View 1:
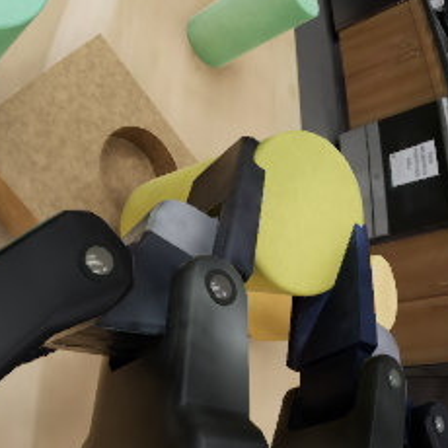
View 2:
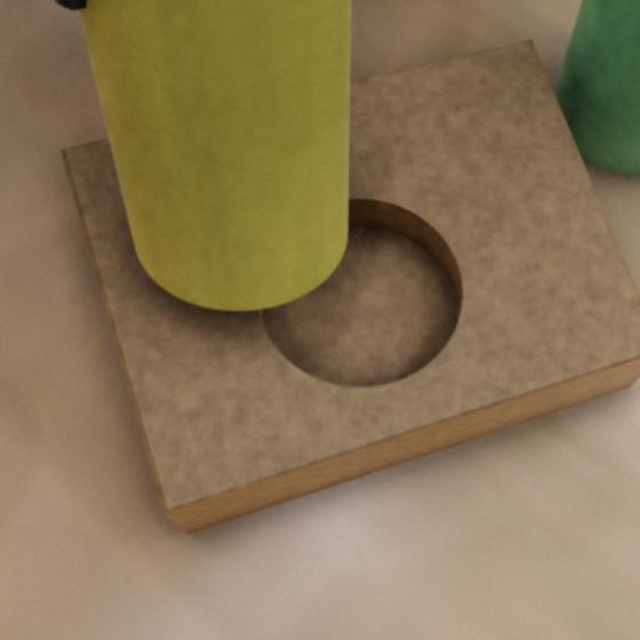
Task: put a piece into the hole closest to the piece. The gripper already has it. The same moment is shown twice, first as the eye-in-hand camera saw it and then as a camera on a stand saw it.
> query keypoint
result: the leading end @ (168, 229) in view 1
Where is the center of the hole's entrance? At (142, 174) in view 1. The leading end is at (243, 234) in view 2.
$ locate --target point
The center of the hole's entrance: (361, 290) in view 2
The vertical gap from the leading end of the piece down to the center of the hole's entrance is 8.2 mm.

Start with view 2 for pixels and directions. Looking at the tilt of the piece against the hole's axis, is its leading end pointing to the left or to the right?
Left
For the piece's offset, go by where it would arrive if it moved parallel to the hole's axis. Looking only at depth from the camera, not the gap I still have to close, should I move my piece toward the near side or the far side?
Toward the near side.
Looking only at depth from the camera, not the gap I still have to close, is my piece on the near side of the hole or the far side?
It's on the far side.
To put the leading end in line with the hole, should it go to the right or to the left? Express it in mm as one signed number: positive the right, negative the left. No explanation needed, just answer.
20.3
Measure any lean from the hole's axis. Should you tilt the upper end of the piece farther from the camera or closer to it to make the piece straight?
closer
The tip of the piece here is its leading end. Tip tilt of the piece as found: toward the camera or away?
As found, the tip is tilted 18° toward the camera.
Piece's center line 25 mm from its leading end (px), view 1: (202, 226)
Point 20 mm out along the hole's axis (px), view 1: (177, 160)
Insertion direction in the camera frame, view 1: [-0.71, 0.29, 0.65]
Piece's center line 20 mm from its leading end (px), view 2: (234, 153)
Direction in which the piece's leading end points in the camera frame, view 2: [-0.14, 0.58, 0.80]
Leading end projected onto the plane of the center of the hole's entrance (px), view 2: (248, 252)
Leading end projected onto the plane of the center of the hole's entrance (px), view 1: (154, 233)
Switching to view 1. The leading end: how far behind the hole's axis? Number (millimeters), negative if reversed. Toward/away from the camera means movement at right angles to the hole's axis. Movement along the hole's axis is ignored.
-3.8
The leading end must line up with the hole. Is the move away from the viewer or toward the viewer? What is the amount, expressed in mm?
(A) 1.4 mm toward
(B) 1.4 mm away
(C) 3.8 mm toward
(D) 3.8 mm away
D
